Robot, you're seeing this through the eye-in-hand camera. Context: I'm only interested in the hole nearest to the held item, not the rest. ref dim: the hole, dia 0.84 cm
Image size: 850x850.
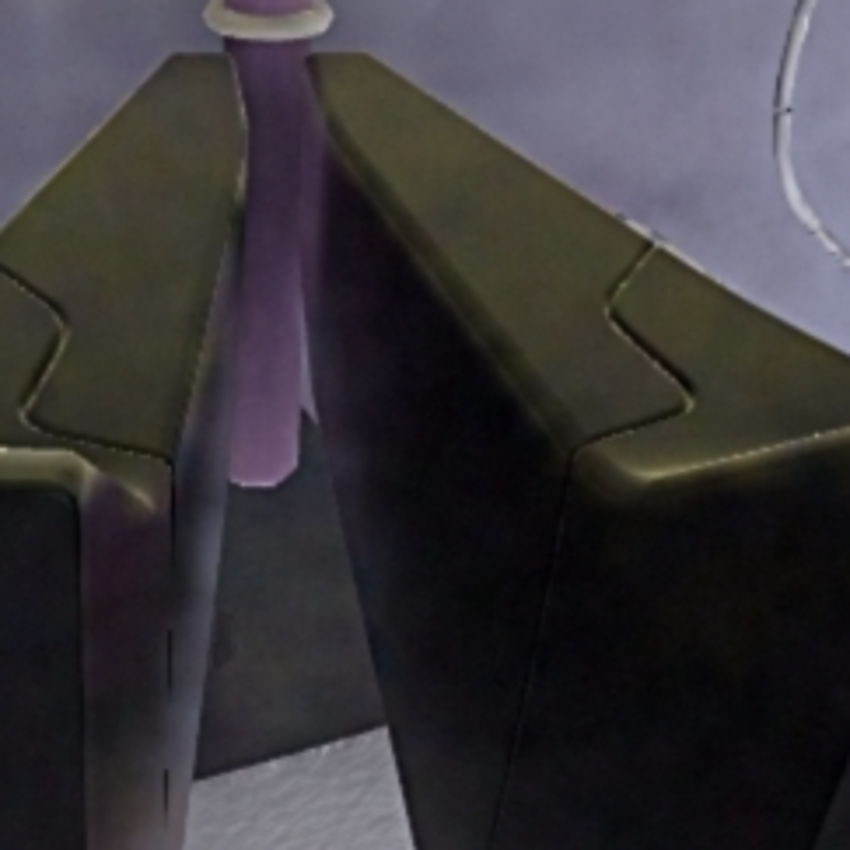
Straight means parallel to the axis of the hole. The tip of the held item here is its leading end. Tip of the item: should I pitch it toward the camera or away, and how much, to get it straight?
Away, 8°
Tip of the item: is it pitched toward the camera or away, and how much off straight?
Toward, 8°
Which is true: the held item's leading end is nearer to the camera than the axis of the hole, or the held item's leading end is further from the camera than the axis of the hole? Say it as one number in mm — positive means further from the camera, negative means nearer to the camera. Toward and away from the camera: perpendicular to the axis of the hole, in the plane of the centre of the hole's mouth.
-2.6
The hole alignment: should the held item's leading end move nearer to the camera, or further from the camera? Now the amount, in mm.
2.6 mm further
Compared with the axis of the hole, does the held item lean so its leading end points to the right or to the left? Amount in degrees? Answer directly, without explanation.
1° right
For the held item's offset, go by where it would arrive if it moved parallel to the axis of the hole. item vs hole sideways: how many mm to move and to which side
4.4 mm, left
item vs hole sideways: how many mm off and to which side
4.4 mm, right
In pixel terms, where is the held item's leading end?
(255, 472)
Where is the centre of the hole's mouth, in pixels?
(184, 636)
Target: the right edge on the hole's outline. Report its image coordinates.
(242, 638)
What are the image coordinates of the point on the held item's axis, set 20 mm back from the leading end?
(263, 197)
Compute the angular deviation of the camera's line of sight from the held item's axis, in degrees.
61
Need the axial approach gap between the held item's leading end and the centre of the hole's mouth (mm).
17.8
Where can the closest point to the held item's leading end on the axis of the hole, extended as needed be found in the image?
(190, 447)
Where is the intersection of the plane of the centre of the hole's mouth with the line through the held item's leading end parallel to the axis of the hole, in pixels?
(244, 661)
